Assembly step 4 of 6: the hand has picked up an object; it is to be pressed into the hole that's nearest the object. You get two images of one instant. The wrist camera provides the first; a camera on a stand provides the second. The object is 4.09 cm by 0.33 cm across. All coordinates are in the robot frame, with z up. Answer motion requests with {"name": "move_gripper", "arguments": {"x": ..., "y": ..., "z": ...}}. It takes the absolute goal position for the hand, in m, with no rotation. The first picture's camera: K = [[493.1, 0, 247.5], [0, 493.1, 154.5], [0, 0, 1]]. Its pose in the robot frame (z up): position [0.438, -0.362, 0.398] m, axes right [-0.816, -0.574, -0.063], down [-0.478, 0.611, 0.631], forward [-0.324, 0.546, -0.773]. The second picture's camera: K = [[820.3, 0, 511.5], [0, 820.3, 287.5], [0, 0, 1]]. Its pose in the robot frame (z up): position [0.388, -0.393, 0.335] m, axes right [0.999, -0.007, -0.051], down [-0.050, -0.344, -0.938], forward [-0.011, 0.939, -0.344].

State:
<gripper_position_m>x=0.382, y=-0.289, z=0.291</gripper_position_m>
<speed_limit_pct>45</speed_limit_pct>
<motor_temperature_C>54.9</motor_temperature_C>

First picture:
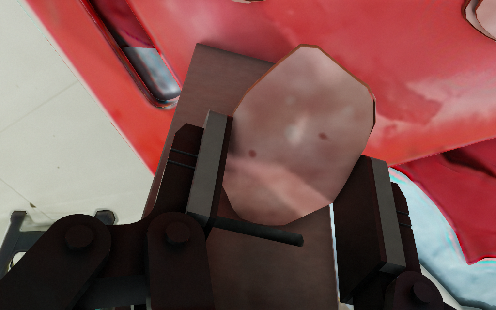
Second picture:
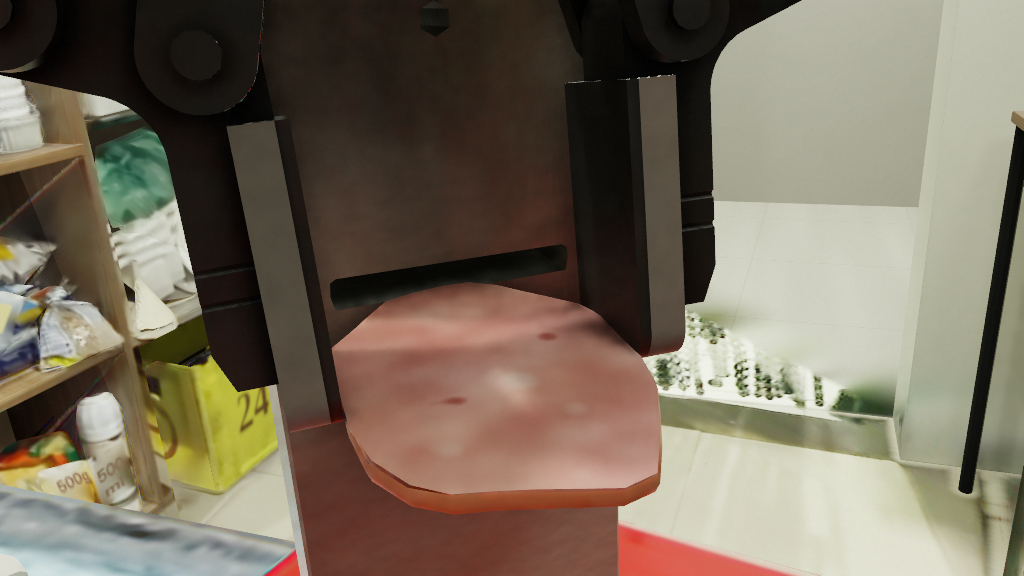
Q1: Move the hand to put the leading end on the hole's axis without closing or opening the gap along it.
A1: {"name": "move_gripper", "arguments": {"x": 0.388, "y": -0.287, "z": 0.293}}
